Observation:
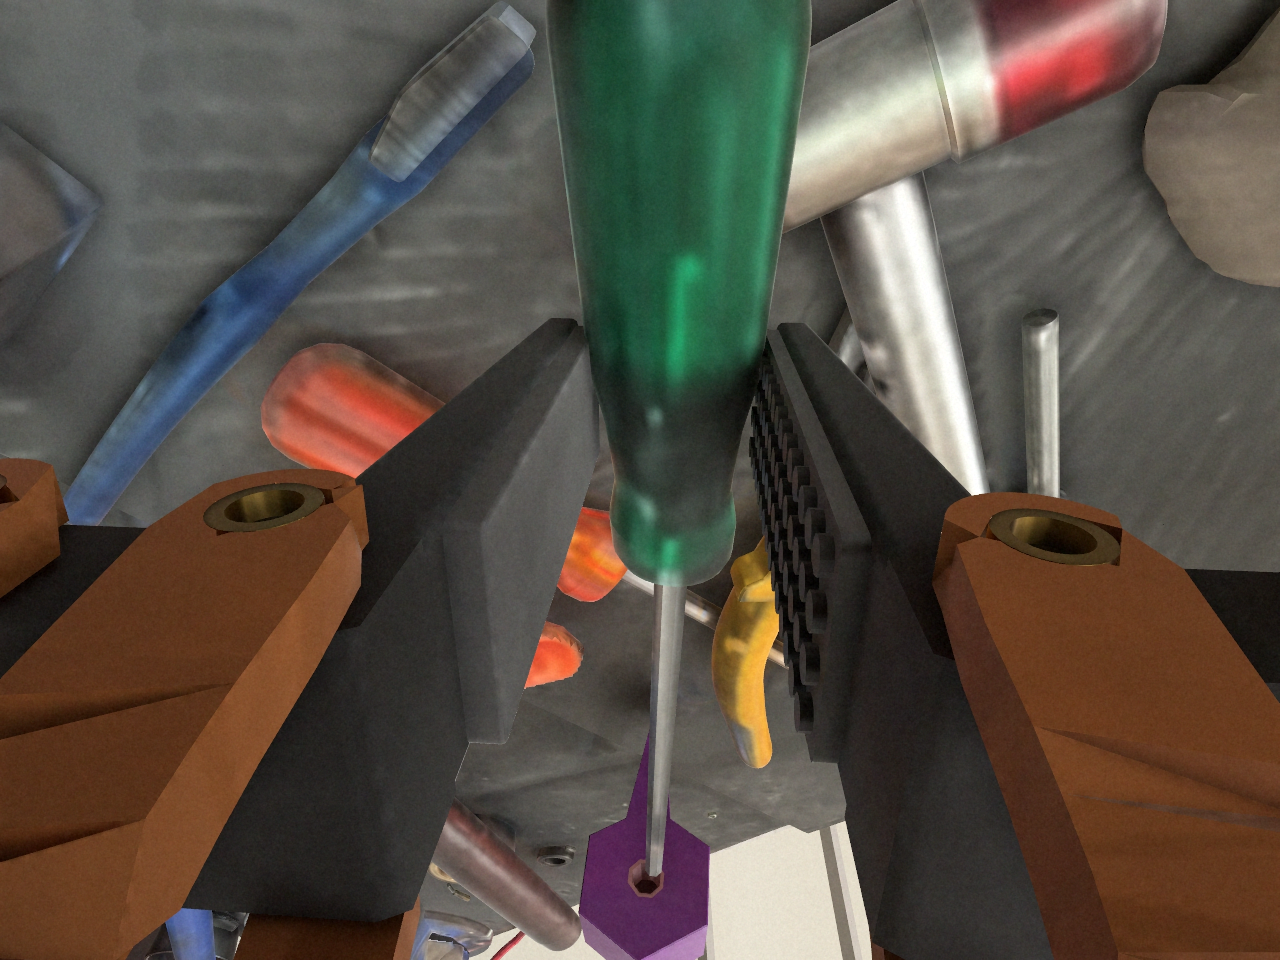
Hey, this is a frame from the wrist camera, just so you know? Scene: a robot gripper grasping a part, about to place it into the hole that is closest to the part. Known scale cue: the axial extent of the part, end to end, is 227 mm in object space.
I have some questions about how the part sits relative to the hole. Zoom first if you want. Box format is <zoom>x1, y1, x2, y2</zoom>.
<zoom>570, 800, 730, 960</zoom>
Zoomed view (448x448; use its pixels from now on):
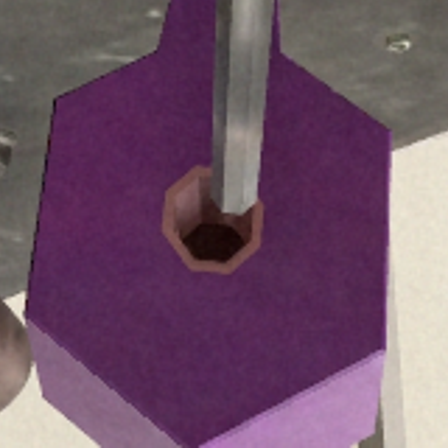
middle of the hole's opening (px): [212, 218]
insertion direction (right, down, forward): [0.02, 0.73, 0.69]
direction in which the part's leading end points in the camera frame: [0.01, 0.77, 0.64]
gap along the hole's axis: 22.3 mm
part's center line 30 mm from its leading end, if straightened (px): [232, 79]
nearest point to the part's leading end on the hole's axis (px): [210, 145]
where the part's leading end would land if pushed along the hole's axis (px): [235, 263]
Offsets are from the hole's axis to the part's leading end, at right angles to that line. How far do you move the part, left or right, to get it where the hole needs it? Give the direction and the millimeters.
2.5 mm left
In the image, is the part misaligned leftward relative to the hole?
No
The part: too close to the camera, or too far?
Too close
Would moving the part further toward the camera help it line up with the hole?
No
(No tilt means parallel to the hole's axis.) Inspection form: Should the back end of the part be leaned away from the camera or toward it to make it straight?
The back end should be leaned 3° toward the camera.
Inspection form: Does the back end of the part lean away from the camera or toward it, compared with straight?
The back end leans 3° away from the camera.
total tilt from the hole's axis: 3°
